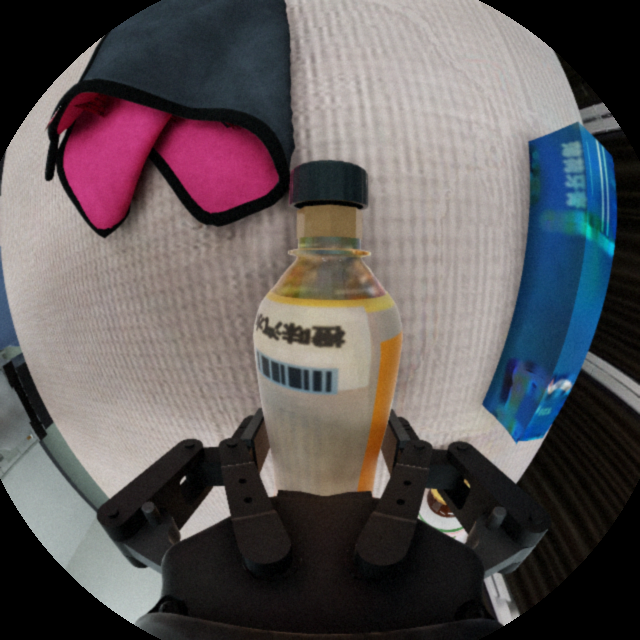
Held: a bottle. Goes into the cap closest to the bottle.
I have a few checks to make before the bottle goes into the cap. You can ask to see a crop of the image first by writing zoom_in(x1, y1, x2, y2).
zoom_in(220, 170, 480, 430)
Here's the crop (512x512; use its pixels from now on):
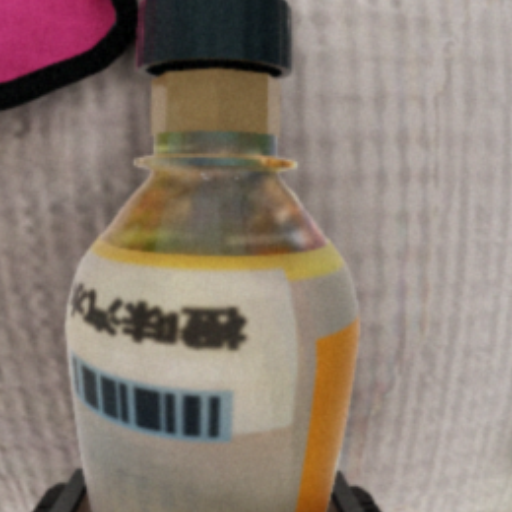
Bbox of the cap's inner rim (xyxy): [146, 59, 282, 80]
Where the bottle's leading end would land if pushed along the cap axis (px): (216, 71)
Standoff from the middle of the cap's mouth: 1.9 mm
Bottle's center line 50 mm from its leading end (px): (212, 317)
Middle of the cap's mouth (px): (214, 71)
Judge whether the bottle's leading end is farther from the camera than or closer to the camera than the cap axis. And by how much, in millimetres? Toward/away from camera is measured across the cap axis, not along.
Hard to tell from this view: somewhere between 6.0 mm closer and 5.0 mm farther. A closer look or another angle would help.
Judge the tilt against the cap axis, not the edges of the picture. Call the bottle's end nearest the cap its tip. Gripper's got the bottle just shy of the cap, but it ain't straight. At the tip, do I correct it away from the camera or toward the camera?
Toward
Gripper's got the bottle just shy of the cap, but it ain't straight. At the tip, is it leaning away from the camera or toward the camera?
Away
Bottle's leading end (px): (216, 80)
